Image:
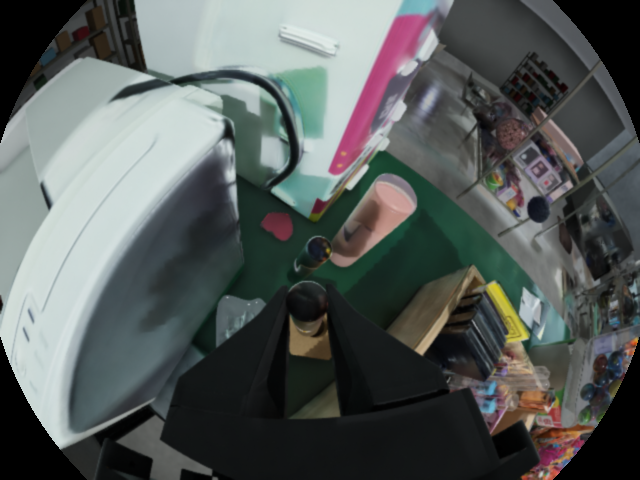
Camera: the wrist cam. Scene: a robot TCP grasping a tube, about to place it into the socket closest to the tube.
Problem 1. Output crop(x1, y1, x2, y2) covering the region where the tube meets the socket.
crop(270, 280, 370, 380)
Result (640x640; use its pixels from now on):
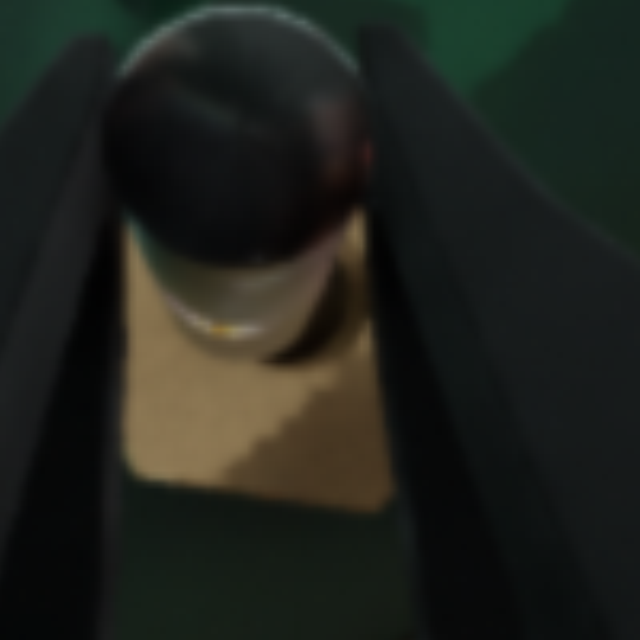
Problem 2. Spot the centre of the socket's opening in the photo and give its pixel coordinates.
[295, 292]
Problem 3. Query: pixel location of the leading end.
[239, 291]
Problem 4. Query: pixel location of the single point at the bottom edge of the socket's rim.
[295, 371]
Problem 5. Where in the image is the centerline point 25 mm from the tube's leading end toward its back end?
[239, 266]
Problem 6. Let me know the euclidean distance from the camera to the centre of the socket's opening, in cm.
22.5 cm
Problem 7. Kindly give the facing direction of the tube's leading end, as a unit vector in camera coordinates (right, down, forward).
[-0.05, 0.47, 0.88]
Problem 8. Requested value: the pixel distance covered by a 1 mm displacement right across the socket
6.6
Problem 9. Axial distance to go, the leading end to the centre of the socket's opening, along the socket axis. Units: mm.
Unclear from nearly end-on: about 7 to 30 mm. A side view would settle it.
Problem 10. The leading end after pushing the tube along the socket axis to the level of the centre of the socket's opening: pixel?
[217, 292]
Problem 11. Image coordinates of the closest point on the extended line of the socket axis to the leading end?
[325, 290]
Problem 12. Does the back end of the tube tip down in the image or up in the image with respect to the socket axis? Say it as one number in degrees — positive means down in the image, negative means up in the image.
-6
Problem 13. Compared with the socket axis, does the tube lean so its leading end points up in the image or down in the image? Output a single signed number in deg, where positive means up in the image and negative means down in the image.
-6
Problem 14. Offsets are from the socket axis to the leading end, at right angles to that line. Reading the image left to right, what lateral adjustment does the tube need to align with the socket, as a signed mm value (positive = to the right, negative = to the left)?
+11.8 mm
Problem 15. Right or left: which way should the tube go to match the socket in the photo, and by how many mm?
Right, 11.8 mm
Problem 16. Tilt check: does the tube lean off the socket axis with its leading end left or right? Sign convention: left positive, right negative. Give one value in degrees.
-9
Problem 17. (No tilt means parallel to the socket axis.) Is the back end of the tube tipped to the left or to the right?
left
